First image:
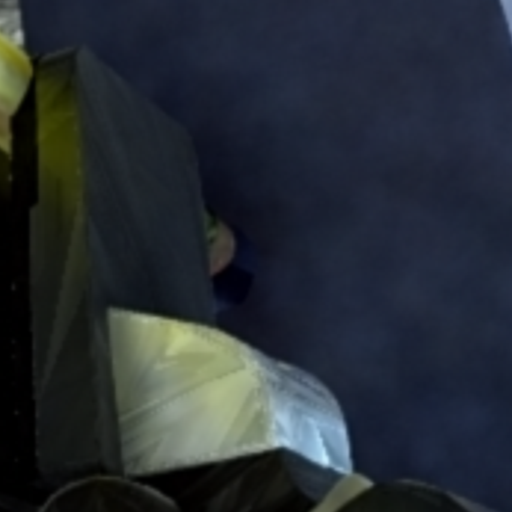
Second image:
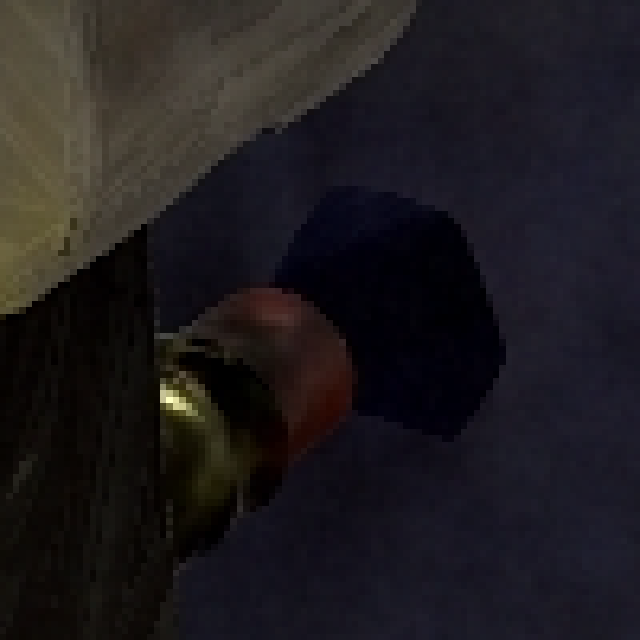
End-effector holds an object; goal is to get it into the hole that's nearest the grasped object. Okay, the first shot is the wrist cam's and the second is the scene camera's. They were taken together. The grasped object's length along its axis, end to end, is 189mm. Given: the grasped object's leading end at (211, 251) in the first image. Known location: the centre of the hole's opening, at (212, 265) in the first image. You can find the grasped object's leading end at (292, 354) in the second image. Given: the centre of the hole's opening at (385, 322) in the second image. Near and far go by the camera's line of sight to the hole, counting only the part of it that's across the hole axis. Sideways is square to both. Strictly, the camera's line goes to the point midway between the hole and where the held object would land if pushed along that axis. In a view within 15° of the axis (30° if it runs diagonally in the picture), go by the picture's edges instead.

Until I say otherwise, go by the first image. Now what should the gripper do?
Tilt the object's back end 6° toward the bottom of the picture and 9° to the near side, pivoting on its leading end. Move the object 1 mm toward the bottom of the picture. Then push it straight in.
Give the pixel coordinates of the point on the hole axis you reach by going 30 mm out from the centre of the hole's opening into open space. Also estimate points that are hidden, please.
(87, 208)
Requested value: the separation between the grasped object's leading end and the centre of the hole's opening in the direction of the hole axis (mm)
4 mm
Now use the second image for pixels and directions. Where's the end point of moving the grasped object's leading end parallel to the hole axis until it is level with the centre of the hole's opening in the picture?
(352, 328)
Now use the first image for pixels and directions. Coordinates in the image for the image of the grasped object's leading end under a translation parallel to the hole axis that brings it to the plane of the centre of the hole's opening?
(224, 257)
